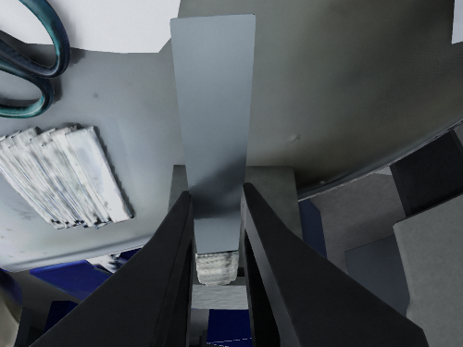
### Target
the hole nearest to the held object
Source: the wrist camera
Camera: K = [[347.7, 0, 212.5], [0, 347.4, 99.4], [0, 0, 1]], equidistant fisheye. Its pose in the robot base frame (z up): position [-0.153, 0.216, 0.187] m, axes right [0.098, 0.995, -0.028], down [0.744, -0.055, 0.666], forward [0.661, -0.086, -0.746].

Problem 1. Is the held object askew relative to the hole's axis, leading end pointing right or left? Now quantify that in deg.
right, 0.6 degrees

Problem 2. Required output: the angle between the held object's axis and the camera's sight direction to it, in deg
18.7 degrees

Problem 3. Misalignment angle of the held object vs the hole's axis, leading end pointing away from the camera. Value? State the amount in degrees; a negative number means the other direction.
-0.8

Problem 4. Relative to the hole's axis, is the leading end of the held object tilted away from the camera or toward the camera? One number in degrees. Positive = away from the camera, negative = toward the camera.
-0.8

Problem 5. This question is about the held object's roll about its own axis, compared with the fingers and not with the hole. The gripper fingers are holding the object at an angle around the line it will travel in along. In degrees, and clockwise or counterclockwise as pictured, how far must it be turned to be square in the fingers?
5.0 degrees, clockwise

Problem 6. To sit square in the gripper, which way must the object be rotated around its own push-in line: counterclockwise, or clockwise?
It must be rotated clockwise, by 5.0 degrees.

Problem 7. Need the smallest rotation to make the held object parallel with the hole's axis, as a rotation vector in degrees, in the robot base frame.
[0, 1, -1]

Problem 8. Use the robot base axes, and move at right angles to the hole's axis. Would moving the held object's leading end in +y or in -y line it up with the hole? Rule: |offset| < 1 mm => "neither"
+y

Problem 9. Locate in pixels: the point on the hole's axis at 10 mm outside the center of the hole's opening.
(239, 265)

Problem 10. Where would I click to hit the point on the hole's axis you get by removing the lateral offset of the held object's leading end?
(238, 271)

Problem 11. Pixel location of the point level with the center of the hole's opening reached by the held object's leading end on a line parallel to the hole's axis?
(217, 284)

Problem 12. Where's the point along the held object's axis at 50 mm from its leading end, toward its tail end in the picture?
(217, 245)

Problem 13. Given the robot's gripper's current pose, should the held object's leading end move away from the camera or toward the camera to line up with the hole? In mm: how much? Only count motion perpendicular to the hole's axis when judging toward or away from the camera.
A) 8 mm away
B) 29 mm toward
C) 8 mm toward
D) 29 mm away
A

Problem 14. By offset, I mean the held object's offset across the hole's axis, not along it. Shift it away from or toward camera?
Away

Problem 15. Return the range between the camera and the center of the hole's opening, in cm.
19.5 cm

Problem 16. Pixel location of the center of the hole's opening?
(238, 271)

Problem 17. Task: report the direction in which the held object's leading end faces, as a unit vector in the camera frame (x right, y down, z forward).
[0.02, 0.76, 0.65]

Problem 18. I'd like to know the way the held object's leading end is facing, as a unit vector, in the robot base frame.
[1.00, -0.08, 0.01]

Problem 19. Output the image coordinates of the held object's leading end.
(217, 284)

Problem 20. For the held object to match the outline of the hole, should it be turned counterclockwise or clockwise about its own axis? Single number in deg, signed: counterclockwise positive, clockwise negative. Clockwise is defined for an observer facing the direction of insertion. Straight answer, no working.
-7.6

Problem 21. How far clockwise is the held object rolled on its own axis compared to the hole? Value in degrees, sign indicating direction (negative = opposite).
-7.6
